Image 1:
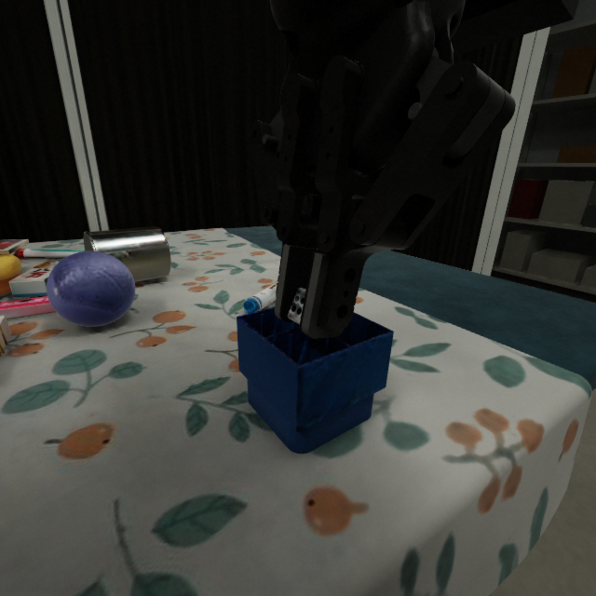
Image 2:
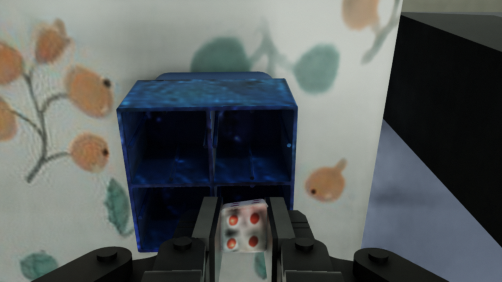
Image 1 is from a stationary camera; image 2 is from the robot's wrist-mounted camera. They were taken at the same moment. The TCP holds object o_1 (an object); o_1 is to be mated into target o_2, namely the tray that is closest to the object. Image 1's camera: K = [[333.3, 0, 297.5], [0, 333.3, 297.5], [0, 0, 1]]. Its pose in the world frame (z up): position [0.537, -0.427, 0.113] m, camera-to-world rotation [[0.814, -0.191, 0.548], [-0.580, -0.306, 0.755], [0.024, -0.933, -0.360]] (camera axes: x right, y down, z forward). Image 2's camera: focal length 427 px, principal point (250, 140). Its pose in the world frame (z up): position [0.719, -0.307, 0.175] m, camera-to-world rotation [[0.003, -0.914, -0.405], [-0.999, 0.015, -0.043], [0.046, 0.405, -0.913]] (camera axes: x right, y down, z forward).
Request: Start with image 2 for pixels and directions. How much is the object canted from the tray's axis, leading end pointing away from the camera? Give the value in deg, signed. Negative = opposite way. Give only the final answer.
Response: 26
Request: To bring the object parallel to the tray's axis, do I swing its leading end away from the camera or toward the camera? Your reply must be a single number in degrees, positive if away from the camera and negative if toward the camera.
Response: -26
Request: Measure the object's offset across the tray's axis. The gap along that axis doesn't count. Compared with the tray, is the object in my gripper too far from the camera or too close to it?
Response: It's too close to the camera.
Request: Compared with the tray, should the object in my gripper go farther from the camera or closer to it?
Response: It should go farther from the camera.
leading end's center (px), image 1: (307, 326)
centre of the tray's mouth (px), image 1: (306, 342)
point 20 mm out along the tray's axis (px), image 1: (307, 304)
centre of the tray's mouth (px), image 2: (252, 217)
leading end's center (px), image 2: (243, 221)
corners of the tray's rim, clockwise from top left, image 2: (213, 186), (290, 184), (287, 247), (216, 249)
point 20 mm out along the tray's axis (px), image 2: (255, 250)
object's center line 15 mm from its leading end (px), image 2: (244, 227)
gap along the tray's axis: 6.5 mm
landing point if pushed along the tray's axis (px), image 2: (243, 211)
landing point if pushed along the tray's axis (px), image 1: (307, 337)
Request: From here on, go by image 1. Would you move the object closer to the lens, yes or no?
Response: Yes
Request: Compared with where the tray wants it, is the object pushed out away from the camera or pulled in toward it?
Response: Pushed out
